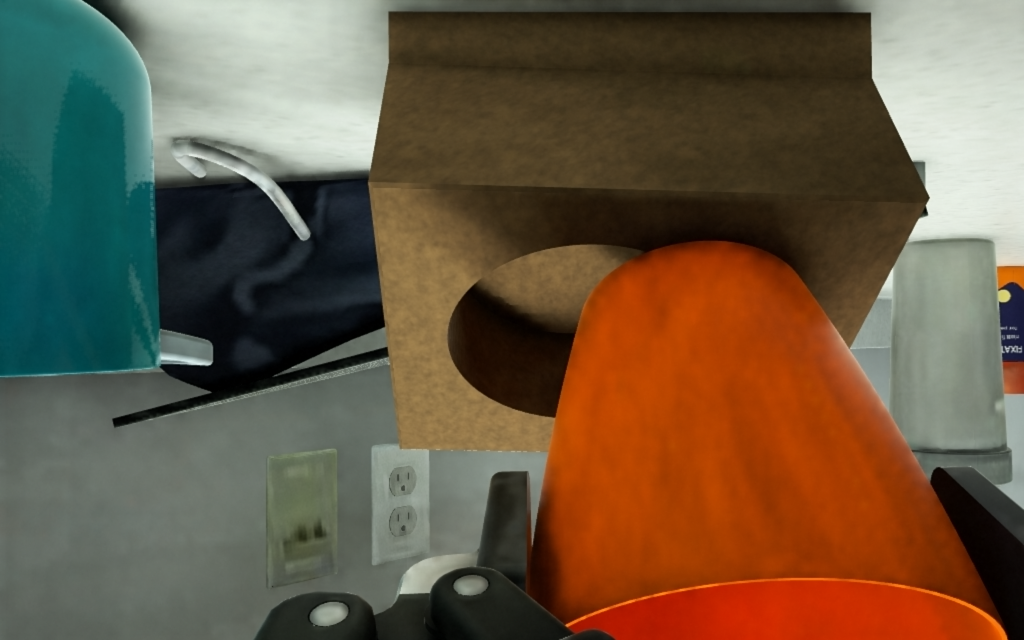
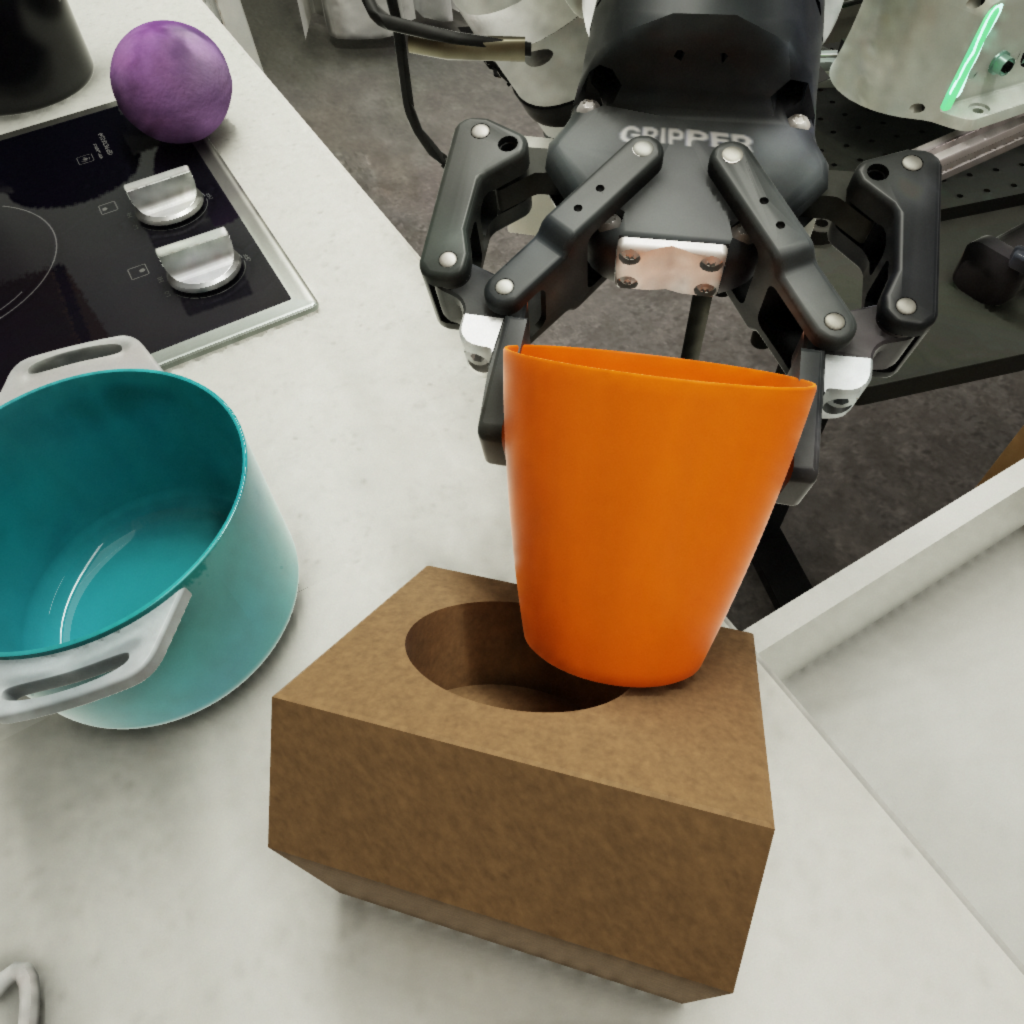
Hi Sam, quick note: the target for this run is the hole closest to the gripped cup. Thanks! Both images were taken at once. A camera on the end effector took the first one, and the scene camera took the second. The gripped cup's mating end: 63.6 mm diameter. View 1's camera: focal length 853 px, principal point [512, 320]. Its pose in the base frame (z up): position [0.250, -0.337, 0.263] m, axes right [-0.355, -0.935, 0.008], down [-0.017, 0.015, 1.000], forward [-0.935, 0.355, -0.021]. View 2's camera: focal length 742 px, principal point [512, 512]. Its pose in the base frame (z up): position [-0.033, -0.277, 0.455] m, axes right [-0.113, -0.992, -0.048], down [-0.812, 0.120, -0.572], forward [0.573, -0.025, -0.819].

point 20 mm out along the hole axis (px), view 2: [530, 582]
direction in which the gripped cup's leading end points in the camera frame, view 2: [-0.10, 0.96, 0.28]
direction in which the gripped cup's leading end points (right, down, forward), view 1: [0.01, -0.75, 0.66]
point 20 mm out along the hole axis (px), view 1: [587, 411]
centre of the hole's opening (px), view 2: [521, 648]
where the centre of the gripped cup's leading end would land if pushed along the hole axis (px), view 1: [690, 312]
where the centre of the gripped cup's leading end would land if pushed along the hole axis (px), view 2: [610, 650]
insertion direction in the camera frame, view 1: [0.00, -0.76, 0.66]
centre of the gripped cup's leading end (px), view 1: [691, 318]

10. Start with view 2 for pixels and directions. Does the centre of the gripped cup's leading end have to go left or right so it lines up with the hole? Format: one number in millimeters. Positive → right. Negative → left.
-24.8

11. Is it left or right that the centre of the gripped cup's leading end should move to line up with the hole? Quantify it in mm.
left, 24.8 mm
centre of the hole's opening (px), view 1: [582, 342]

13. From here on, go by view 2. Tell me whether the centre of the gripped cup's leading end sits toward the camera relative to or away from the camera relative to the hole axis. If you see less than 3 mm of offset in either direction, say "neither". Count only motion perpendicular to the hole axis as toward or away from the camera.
away

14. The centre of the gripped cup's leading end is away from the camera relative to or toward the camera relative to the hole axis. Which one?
away

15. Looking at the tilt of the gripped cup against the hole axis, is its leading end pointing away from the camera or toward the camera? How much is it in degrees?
0 deg
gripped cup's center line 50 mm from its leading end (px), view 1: [725, 518]

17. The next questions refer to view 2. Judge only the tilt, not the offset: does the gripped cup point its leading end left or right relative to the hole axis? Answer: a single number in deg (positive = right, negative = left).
1
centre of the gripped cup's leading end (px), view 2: [611, 643]
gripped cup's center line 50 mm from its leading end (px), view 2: [638, 473]

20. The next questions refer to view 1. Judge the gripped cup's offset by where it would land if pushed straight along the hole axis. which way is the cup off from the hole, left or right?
right

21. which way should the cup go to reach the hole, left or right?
left
